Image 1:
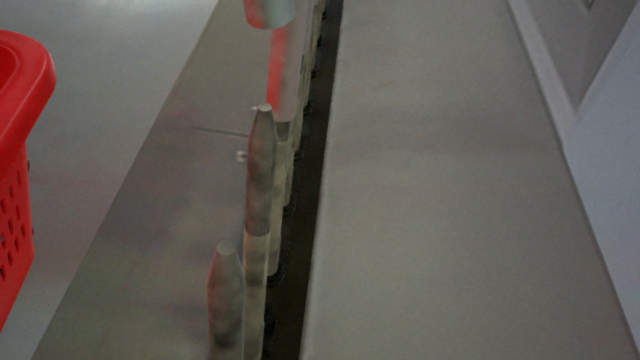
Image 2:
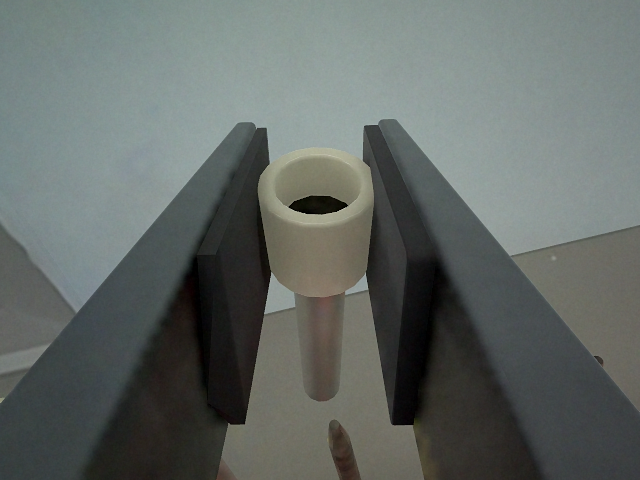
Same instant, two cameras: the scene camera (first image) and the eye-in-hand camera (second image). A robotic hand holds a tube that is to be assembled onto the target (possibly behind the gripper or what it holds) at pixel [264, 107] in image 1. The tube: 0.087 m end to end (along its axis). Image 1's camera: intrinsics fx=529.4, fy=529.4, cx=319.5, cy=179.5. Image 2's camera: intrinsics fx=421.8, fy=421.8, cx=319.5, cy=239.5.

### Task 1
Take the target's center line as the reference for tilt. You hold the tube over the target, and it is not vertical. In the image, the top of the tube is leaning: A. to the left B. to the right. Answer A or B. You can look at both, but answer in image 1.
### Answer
A
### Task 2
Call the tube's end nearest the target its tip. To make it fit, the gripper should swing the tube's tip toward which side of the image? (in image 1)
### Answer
Left
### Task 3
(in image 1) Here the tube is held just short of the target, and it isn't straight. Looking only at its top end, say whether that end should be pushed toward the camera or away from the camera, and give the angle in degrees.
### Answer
Away from the camera, 6°
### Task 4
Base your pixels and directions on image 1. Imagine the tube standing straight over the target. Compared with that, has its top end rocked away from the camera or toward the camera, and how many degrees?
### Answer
Toward the camera, 6 degrees.
